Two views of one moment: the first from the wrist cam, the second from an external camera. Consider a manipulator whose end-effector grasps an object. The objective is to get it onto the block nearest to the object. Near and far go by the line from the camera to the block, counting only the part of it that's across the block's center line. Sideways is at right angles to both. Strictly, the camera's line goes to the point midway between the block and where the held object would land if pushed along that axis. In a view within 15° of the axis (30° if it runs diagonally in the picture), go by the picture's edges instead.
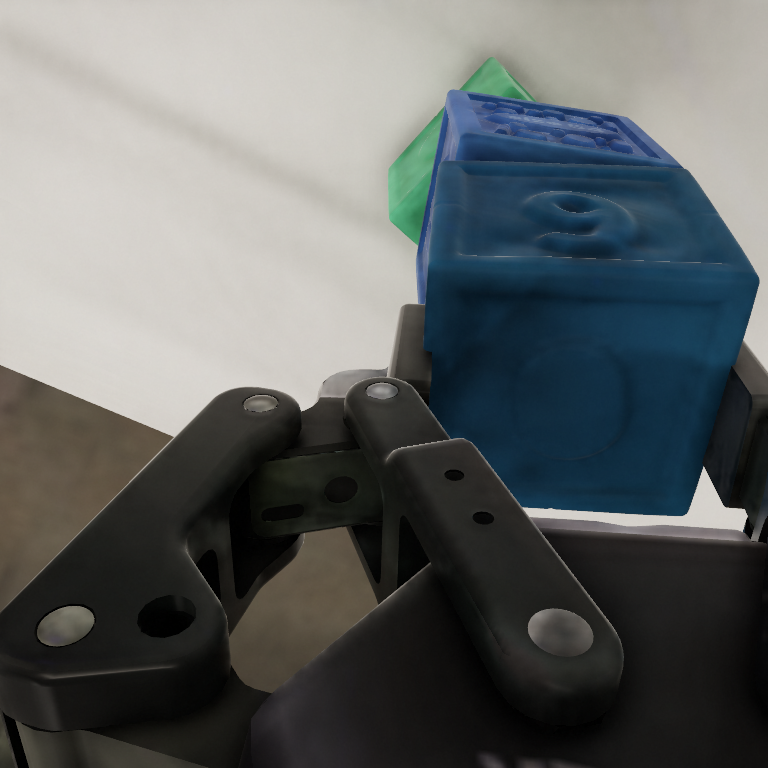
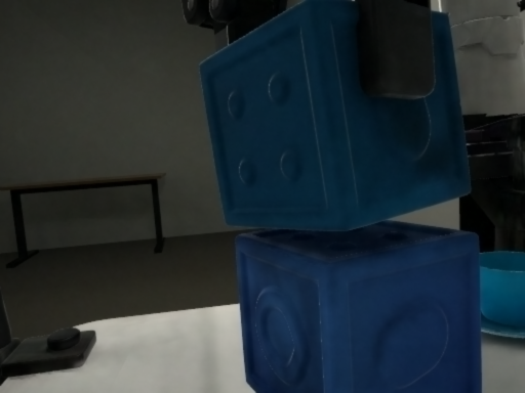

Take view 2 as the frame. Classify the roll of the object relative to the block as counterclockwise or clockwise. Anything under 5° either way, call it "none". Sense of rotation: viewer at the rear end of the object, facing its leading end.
counterclockwise

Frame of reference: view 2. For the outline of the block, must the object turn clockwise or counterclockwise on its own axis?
clockwise
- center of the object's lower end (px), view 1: (547, 273)
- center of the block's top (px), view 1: (546, 260)
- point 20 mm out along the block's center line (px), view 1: (560, 294)
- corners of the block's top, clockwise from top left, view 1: (460, 132), (690, 169), (619, 369), (418, 340)
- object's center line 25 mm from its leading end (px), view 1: (557, 325)
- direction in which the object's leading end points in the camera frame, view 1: [0.09, -0.56, 0.82]
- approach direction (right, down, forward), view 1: [0.01, -0.52, 0.86]
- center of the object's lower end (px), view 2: (342, 212)
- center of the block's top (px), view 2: (346, 232)
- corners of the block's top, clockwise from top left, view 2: (232, 234), (358, 214), (481, 231), (327, 265)
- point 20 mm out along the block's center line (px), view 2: (343, 169)
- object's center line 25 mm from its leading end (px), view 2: (331, 132)
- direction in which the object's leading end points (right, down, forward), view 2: [0.16, 0.99, 0.07]
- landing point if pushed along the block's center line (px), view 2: (343, 232)
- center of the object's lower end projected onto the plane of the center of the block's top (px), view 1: (543, 262)
